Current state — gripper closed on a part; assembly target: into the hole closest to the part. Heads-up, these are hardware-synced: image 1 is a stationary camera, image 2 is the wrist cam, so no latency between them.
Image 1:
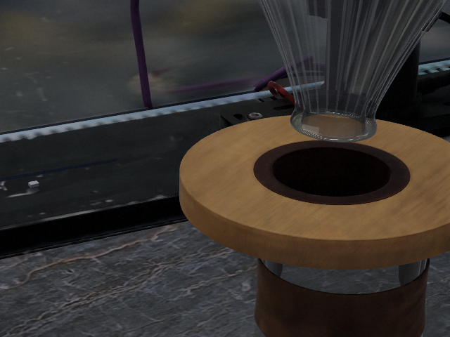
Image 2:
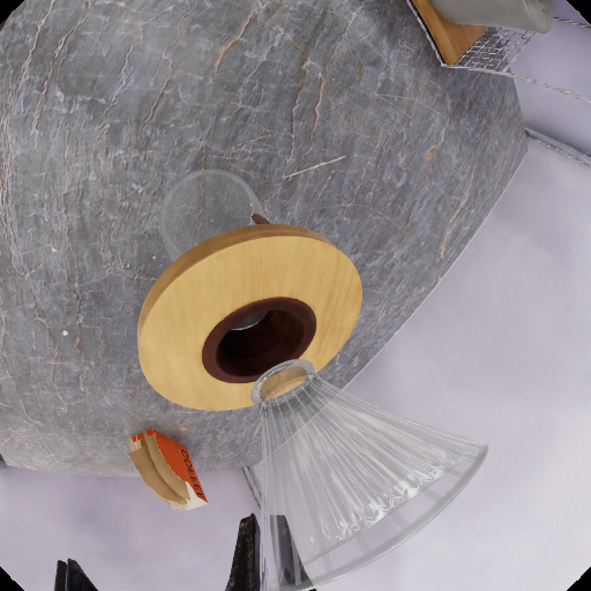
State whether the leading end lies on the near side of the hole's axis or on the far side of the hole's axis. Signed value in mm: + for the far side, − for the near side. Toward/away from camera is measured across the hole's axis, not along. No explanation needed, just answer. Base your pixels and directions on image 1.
-5.2
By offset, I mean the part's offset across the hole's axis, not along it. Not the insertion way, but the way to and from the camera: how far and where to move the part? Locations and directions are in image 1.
5.2 mm farther from the camera
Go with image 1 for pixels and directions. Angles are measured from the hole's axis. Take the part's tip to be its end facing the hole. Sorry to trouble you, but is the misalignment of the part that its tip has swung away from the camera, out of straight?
No
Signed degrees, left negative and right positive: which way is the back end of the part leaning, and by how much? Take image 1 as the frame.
+3.3°
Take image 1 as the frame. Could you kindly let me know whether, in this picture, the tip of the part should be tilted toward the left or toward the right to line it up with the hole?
The tip should be tilted toward the right.
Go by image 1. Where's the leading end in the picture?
[333, 127]
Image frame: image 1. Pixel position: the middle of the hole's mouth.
[331, 170]
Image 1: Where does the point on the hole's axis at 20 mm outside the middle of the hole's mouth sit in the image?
[334, 123]
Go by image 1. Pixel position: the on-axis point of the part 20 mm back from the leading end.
[338, 78]
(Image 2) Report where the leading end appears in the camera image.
[282, 383]
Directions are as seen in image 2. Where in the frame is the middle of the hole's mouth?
[262, 346]
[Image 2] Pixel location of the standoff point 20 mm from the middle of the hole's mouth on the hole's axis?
[278, 377]
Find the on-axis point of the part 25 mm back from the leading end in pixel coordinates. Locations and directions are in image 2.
[308, 425]
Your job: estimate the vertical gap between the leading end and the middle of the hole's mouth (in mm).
20.7 mm
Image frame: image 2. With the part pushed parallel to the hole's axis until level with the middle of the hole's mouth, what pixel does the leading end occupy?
[265, 351]
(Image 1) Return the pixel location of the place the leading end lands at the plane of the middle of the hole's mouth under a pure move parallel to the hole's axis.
[330, 176]
